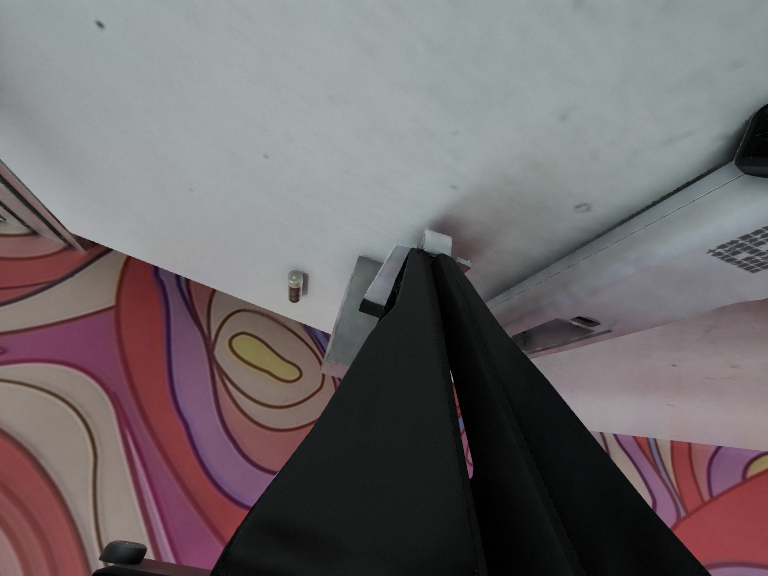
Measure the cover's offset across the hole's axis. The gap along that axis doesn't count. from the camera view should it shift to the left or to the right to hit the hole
to the right

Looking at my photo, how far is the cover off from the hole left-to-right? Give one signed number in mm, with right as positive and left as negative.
-2.6 mm

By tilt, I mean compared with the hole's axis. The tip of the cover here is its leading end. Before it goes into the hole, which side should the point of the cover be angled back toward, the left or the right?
It should be angled back toward the left.

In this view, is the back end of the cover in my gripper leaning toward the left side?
Yes

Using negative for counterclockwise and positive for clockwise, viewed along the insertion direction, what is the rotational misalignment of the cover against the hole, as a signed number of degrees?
-3°

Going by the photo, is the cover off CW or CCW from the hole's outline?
It's off 3° CCW.

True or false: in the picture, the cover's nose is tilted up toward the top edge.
True

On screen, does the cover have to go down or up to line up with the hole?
Down

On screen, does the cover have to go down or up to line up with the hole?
Down

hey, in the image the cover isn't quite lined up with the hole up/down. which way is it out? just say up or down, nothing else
up
